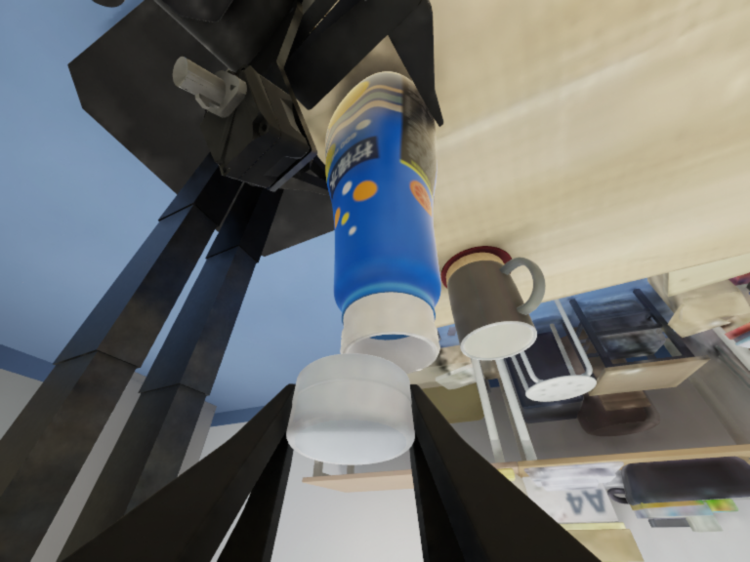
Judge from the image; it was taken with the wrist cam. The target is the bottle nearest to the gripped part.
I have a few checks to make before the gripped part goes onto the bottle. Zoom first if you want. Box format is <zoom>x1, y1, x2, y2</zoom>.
<zoom>250, 240, 540, 530</zoom>
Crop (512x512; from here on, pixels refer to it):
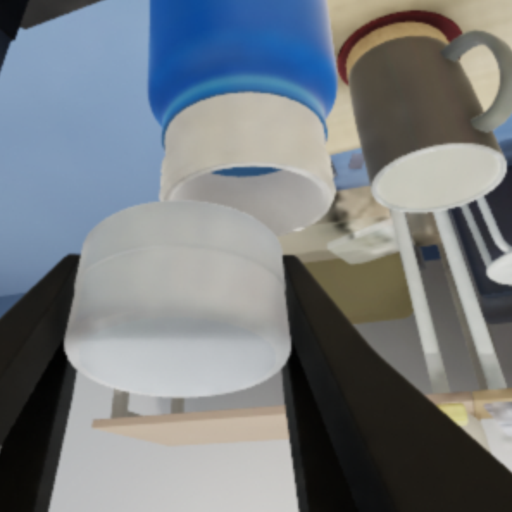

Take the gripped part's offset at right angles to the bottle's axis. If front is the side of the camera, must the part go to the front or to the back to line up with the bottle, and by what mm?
To the front, 11.0 mm.

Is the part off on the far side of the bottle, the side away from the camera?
Yes

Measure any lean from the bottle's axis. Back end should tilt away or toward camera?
away
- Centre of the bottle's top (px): [247, 205]
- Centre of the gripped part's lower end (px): [183, 257]
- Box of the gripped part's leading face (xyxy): [82, 198, 282, 303]
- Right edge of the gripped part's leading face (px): [282, 256]
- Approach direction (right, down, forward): [-0.01, -0.76, 0.66]
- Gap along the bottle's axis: 6.0 mm
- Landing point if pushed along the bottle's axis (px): [184, 229]
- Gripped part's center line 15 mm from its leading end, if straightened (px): [180, 335]
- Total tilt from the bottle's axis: 8.2 degrees
